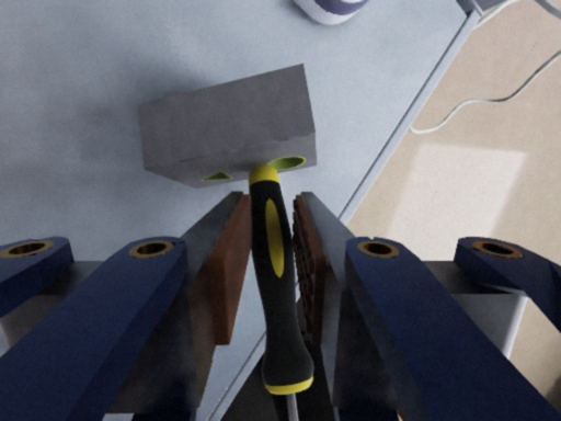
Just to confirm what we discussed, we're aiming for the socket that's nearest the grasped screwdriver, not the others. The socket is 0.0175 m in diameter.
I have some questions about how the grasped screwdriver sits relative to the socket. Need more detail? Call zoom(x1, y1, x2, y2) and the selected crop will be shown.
zoom(210, 150, 350, 290)
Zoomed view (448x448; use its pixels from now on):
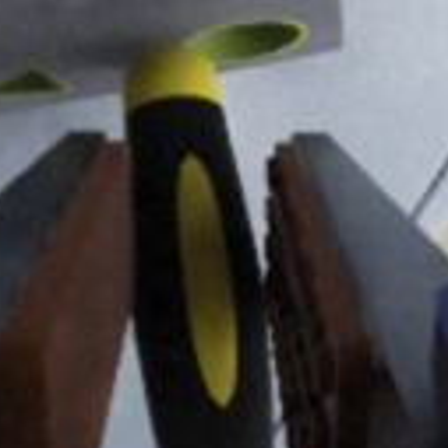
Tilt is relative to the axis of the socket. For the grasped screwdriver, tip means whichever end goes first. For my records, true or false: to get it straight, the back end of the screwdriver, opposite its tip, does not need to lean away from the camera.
False
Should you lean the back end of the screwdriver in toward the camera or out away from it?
away
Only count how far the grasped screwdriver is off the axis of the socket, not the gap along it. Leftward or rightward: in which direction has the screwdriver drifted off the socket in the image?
Leftward
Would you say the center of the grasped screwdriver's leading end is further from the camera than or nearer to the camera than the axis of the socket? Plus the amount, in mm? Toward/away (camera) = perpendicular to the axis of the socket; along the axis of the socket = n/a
4 mm nearer
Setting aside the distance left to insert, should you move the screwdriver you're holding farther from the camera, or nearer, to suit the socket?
Farther
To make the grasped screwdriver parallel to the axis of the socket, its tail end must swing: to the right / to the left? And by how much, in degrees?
1° right
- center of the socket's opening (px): (241, 43)
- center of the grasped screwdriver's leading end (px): (167, 59)
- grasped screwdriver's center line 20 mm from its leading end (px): (184, 191)
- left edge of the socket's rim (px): (180, 52)
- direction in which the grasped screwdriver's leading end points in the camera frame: [-0.13, -0.93, 0.35]
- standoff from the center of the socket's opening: 2 mm
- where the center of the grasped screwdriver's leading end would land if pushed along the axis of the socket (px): (165, 47)
